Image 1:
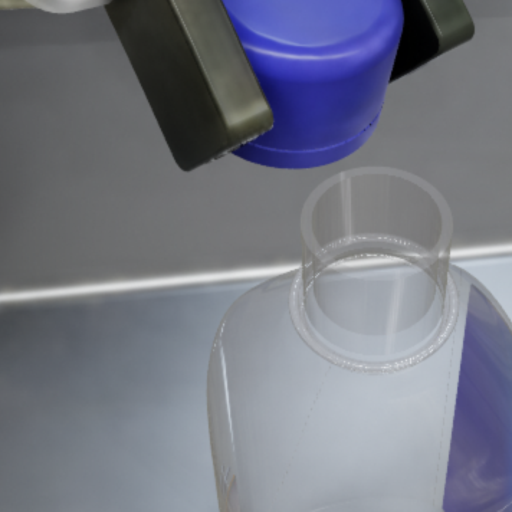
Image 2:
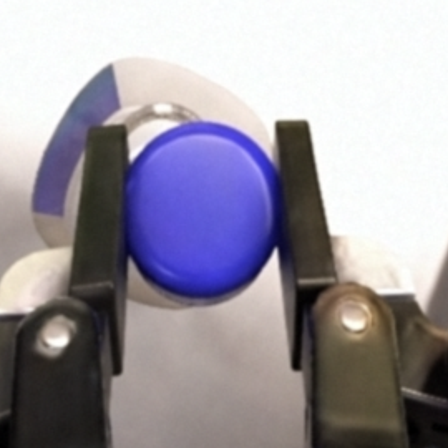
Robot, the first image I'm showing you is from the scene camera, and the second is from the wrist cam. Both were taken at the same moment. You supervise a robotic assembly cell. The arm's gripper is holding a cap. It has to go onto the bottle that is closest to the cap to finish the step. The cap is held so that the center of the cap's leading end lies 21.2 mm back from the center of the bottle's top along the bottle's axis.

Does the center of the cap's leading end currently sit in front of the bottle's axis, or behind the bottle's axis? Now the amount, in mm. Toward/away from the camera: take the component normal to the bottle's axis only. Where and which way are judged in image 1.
behind, 6.9 mm

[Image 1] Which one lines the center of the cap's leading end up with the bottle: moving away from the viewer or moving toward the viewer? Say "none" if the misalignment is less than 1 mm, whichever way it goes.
toward

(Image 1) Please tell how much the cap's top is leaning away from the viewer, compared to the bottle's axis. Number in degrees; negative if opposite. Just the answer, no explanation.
-5

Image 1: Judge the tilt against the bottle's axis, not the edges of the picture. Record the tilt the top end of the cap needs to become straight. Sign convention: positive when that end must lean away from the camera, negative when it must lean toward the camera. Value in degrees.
5°

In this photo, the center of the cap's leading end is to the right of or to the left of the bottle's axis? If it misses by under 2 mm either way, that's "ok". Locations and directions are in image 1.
left

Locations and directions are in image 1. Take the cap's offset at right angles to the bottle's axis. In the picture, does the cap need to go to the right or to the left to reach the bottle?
It needs to go to the right.

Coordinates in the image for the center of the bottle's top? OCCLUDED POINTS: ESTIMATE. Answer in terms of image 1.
(377, 220)

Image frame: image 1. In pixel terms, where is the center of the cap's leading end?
(286, 95)

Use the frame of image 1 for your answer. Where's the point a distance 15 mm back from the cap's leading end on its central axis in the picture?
(296, 25)

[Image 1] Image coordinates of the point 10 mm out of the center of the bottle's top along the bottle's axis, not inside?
(379, 177)

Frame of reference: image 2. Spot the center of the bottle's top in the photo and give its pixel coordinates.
(162, 158)

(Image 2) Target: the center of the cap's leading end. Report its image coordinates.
(201, 223)

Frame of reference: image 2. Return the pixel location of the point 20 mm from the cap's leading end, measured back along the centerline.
(201, 203)

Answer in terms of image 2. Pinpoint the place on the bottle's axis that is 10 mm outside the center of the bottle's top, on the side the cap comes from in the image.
(163, 154)

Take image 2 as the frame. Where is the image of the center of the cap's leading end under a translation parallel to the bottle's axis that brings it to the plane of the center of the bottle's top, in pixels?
(195, 224)

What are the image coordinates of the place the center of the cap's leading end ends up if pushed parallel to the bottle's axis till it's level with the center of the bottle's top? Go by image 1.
(289, 190)

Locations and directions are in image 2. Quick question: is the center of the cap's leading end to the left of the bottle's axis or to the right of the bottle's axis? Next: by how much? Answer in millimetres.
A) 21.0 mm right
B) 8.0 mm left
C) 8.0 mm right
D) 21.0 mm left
C

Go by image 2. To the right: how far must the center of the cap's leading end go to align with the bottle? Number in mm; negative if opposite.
-8.0
